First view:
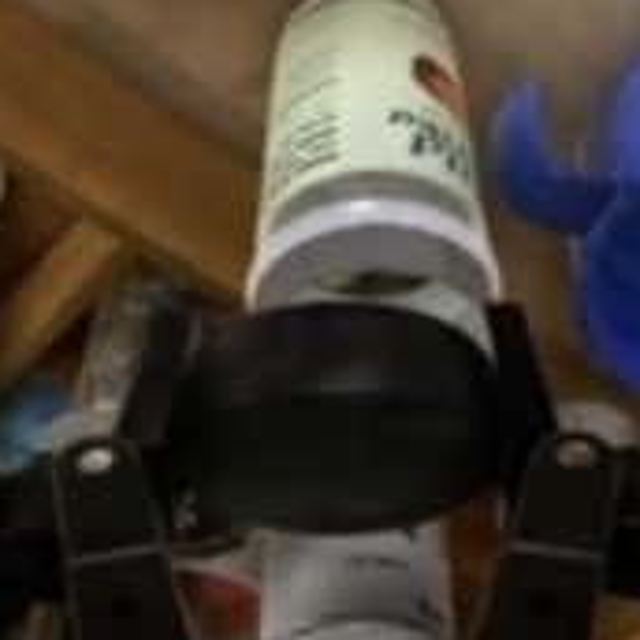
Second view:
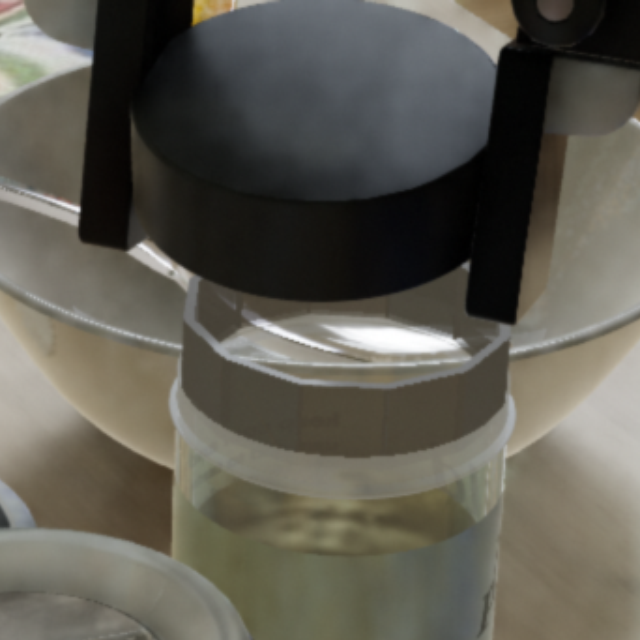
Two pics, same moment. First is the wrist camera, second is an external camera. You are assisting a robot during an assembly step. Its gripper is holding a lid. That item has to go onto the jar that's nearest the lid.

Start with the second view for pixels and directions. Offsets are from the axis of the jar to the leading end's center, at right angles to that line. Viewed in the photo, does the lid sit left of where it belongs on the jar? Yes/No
Yes
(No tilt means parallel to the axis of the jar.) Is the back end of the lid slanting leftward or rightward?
It slants leftward.
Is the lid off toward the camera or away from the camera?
away from the camera
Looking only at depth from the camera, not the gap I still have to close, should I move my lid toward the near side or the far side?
Toward the near side.
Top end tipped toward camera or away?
toward
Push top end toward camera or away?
away
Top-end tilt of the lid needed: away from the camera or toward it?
The top end needs tilting 9° away from the camera.
